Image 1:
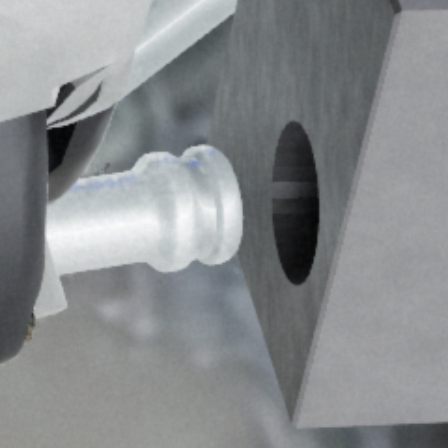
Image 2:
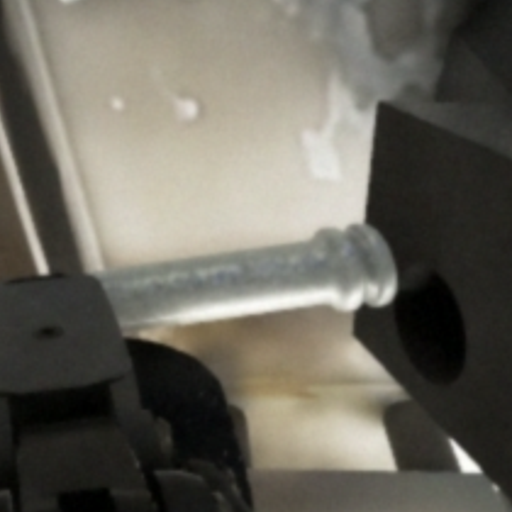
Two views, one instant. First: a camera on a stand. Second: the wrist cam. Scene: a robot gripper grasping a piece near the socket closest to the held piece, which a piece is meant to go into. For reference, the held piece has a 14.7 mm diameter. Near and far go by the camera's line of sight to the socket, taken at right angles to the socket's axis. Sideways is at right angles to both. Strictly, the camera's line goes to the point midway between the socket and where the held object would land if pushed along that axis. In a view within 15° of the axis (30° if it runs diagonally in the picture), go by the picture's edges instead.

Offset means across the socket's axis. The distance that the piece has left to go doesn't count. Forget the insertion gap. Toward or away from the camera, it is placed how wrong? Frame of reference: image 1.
Too far away from the camera
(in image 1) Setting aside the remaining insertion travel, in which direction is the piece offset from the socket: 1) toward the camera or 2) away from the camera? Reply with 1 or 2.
2
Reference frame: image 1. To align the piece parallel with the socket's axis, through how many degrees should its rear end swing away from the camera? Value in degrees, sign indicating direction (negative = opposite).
6
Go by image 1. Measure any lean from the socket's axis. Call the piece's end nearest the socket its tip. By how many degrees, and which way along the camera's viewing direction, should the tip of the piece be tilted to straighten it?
6° toward the camera
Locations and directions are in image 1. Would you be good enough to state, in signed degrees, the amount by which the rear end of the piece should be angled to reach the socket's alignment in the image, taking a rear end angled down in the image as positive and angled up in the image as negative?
-7°
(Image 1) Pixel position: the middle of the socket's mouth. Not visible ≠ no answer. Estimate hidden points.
[295, 203]
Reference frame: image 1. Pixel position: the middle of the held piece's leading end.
[221, 202]
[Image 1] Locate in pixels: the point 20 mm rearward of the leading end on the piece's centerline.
[71, 226]
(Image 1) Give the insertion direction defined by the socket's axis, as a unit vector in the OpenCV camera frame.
[0.96, -0.04, 0.26]
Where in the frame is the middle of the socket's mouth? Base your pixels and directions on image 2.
[427, 323]
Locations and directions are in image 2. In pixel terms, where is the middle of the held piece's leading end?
[376, 262]
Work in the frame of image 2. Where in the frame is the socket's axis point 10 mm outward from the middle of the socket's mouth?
[375, 323]
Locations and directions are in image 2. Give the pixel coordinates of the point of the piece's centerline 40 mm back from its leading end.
[168, 293]
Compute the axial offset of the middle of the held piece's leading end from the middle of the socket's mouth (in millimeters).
6.4 mm
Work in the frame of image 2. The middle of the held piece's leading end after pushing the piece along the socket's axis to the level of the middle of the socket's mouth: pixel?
[408, 262]
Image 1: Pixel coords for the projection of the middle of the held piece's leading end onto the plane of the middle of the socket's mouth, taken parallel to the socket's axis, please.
[270, 201]
